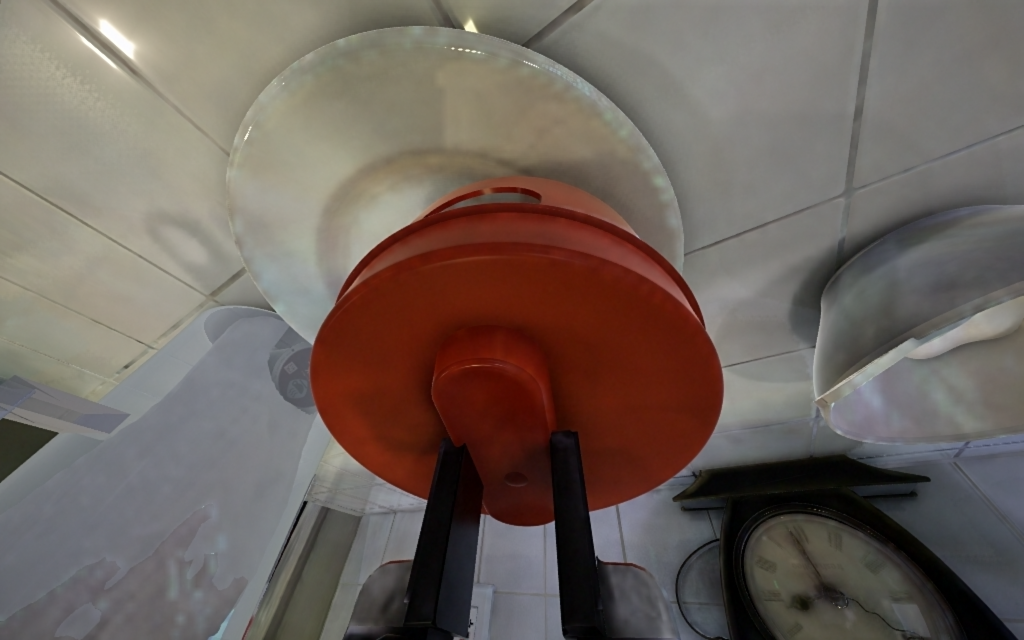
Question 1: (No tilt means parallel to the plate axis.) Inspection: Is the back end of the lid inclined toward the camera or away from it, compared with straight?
The back end is inclined 11° toward the camera.
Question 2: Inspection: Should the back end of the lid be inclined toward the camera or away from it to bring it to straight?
The back end should be inclined 11° away from the camera.
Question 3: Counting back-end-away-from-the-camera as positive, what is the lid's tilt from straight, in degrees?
-11 degrees
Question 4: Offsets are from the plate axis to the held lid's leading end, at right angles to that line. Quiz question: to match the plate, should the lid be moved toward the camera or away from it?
Away from it
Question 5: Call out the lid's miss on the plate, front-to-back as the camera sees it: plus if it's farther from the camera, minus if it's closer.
-14.2 mm
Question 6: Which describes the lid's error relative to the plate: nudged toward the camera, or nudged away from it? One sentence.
It's nudged toward the camera.
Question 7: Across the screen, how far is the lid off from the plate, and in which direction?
27.7 mm to the right
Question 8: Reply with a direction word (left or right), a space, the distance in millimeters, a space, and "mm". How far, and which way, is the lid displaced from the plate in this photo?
right 27.7 mm
